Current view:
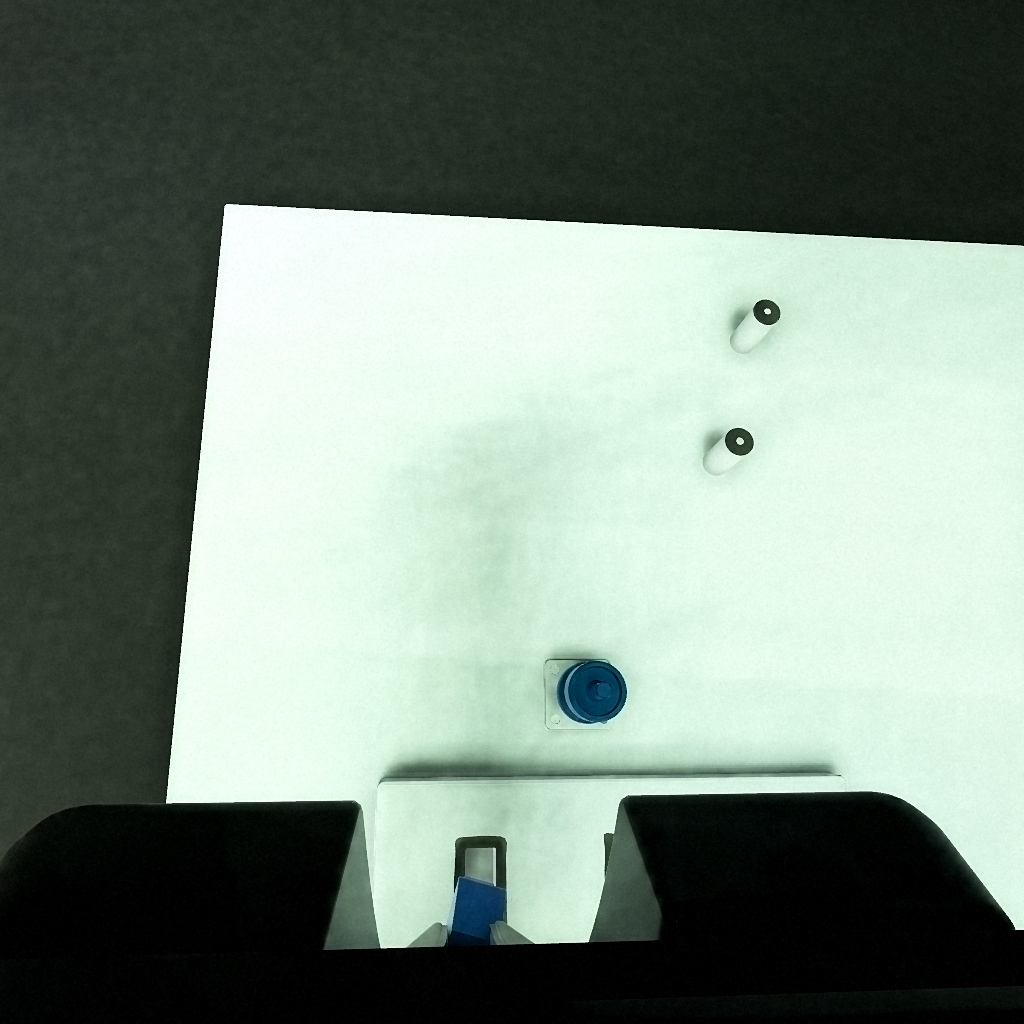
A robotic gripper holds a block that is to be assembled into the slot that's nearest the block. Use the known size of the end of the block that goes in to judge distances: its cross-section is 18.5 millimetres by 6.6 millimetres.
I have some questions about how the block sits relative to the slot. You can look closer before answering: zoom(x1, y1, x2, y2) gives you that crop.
zoom(350, 800, 570, 1020)
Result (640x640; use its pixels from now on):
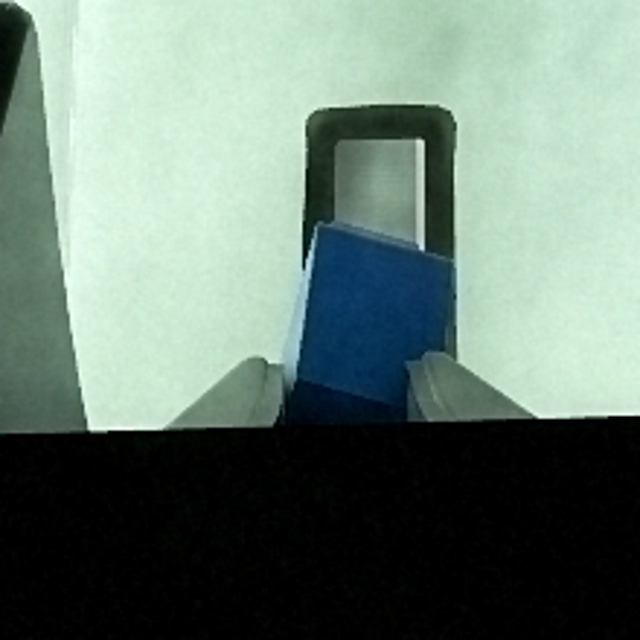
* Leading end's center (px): (339, 368)
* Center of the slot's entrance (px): (379, 269)
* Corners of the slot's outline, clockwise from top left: (334, 139), (427, 138), (426, 402), (331, 404)
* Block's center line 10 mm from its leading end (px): (341, 408)
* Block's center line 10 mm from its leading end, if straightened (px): (345, 407)
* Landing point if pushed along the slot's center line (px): (330, 302)
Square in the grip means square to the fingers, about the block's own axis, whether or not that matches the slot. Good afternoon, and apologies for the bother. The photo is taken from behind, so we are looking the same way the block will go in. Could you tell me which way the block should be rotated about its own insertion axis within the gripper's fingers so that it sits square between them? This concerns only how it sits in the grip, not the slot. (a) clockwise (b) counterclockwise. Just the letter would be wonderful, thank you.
b
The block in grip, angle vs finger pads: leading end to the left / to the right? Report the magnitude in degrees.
0 degrees
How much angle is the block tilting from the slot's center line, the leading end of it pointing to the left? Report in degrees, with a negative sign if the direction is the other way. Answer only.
-1
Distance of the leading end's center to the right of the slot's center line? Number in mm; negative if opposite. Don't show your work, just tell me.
-3.9
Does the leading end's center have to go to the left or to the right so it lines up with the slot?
Right
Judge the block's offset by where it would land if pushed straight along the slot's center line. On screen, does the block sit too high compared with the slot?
No
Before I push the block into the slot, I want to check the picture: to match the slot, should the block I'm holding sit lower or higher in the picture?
higher
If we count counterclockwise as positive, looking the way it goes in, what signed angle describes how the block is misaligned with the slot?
-15°
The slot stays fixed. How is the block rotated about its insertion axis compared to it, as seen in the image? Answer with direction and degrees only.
clockwise 15 degrees
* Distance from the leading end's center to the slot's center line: 4.5 mm
